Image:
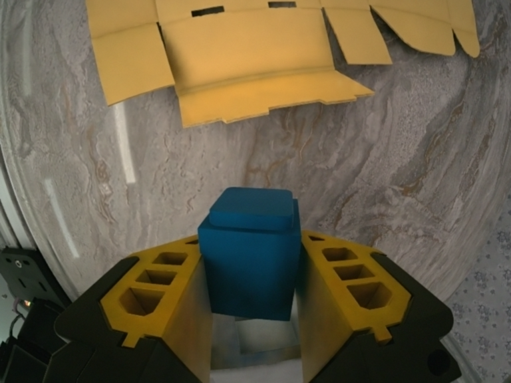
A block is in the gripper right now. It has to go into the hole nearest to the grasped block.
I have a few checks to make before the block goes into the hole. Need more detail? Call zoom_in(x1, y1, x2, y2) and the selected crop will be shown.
zoom_in(150, 150, 380, 380)
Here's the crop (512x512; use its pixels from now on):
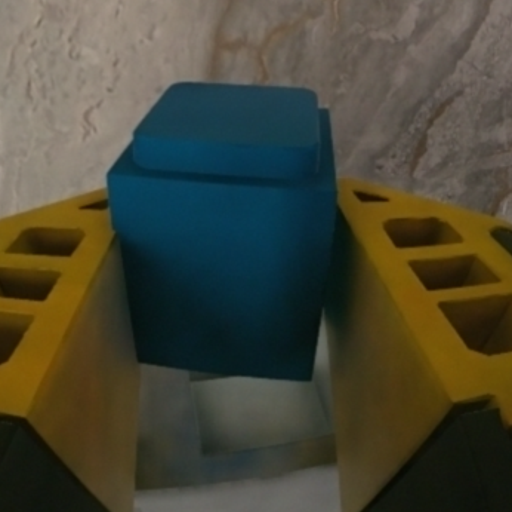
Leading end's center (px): (231, 315)
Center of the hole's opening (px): (266, 377)
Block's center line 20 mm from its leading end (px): (232, 232)
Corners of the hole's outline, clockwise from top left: (183, 329), (319, 311), (362, 426), (200, 455)
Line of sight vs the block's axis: 47 degrees
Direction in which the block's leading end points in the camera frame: [-0.01, 0.95, 0.32]
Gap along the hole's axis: 22 mm
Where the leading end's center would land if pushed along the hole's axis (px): (231, 374)

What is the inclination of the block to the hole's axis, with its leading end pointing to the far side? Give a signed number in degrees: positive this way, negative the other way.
-8

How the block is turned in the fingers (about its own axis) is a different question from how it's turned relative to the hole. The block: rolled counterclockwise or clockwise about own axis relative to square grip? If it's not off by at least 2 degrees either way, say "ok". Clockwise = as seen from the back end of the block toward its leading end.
Clockwise

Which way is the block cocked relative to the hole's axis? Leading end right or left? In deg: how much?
0 degrees

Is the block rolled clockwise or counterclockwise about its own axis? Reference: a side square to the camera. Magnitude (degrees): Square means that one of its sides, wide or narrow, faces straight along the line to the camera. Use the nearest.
Clockwise, 7 degrees

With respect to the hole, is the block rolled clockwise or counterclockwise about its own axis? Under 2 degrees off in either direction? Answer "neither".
Clockwise

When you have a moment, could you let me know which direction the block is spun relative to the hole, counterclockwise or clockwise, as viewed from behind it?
Clockwise
